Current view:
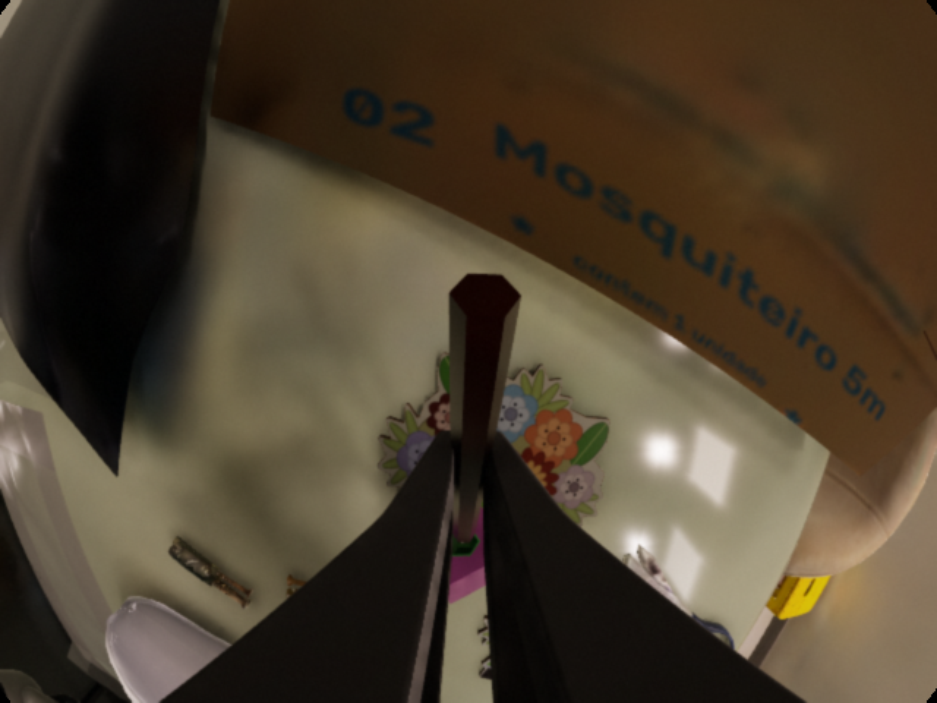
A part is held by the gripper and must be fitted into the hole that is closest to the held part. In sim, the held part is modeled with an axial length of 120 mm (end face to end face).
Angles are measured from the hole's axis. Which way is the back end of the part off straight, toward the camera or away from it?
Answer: Toward the camera, by 9°.

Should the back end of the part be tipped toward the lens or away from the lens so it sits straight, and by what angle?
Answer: Away from the lens, 9°

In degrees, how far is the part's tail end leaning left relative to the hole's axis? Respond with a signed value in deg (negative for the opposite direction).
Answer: -3

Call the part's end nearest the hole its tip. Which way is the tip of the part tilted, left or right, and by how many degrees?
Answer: Left, 3 degrees

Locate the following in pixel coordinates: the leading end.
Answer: [462, 541]

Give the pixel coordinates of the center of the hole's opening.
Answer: [461, 541]

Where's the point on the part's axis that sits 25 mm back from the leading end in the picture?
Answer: [464, 525]

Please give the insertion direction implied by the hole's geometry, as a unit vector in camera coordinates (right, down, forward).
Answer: [0.04, 0.73, 0.68]

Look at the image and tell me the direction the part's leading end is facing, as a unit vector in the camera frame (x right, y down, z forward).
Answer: [-0.03, 0.63, 0.78]

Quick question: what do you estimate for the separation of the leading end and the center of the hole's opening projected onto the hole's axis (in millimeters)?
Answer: 1.0

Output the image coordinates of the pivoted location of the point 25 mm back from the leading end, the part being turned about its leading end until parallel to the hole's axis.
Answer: [458, 515]

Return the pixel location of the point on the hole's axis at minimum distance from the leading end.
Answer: [461, 540]

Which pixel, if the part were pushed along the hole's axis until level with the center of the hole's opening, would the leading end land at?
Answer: [463, 542]

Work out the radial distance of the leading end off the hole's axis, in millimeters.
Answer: 0.6
